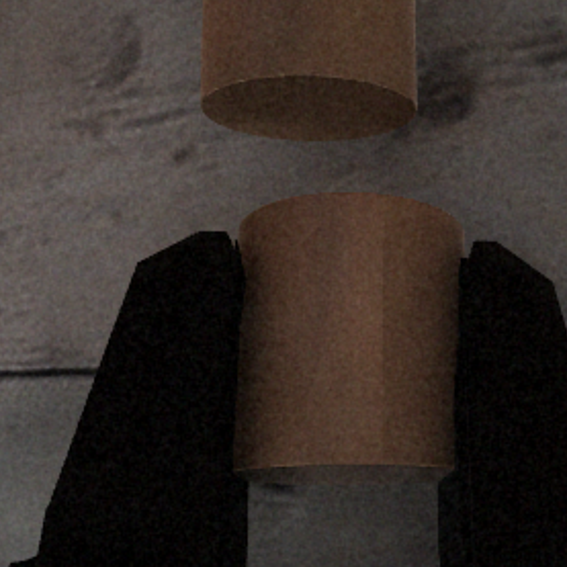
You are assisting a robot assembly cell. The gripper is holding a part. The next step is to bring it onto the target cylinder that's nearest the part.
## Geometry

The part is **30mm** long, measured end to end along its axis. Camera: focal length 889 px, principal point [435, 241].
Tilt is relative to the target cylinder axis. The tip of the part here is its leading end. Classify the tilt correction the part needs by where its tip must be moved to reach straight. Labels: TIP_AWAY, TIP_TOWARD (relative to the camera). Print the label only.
TIP_TOWARD
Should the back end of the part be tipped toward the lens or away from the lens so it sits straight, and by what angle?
Away from the lens, 10°
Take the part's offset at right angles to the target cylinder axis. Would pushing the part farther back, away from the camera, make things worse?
No
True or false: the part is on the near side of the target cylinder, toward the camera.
True
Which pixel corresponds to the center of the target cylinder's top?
[310, 113]
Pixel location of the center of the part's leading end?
[352, 233]
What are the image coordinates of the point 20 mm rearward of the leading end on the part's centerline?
[350, 388]
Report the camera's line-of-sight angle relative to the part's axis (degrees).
70
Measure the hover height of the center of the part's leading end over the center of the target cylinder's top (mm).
16.7
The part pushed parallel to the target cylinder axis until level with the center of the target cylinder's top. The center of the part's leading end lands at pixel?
[353, 109]
